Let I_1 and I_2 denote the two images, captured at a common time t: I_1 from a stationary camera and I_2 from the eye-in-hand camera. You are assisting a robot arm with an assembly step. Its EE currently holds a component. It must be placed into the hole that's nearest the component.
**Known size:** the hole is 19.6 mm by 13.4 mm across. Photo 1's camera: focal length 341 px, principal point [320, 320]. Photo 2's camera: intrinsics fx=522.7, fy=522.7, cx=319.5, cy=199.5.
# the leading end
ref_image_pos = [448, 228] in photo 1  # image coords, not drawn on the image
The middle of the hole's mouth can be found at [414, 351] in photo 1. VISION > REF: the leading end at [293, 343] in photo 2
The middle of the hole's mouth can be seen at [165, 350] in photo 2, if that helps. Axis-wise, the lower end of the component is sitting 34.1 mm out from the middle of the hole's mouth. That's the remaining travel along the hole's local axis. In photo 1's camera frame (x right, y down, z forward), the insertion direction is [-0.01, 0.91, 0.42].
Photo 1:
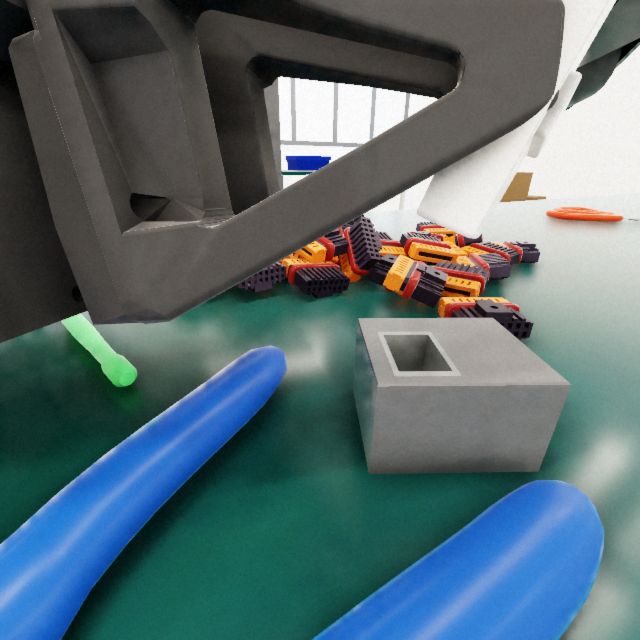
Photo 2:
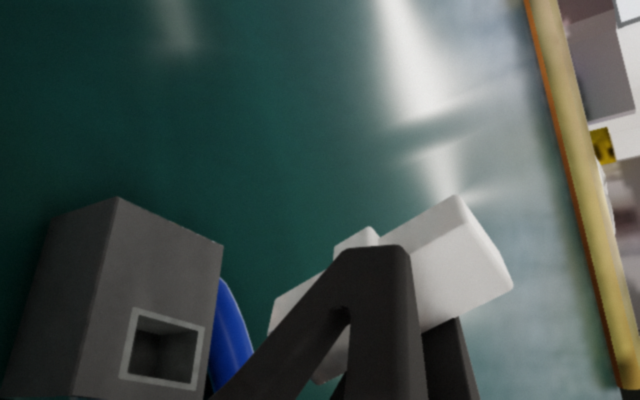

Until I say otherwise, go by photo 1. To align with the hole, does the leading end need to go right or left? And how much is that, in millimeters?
3.4 mm left
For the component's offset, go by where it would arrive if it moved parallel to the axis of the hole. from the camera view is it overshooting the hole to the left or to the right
to the right
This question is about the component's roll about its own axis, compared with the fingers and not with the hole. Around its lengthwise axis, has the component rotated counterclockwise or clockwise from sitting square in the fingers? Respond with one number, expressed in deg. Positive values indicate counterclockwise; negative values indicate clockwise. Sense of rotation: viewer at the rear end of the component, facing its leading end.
-16.2
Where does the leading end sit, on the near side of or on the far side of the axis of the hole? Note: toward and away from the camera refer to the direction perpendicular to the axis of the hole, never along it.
near side
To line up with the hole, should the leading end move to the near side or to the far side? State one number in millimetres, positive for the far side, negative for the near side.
+6.4
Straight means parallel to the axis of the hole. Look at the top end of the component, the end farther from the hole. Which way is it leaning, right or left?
Right
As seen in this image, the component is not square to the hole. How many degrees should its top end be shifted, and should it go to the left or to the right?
19.7 degrees, to the left
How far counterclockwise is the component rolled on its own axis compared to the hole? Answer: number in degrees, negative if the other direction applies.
-30.8
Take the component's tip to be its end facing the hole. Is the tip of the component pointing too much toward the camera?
Yes
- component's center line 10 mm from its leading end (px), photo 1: [474, 180]
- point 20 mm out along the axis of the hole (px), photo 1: [424, 281]
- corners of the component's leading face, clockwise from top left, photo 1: [414, 214], [430, 219], [477, 240], [472, 239]
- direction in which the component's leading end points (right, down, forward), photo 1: [-0.36, 0.85, 0.39]
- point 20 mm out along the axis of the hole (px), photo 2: [225, 345]
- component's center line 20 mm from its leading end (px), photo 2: [367, 303]
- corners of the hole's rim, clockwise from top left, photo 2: [138, 314], [198, 331], [190, 384], [127, 373]
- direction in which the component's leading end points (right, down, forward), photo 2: [-0.80, 0.51, 0.32]
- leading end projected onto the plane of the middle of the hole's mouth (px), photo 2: [187, 351]
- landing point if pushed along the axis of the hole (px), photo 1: [426, 365]
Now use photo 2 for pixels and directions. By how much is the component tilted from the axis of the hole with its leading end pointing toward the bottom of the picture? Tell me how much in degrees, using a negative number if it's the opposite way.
+20.2
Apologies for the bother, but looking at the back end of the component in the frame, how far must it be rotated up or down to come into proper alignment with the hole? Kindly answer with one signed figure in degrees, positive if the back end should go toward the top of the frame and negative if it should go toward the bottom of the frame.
-20.2°
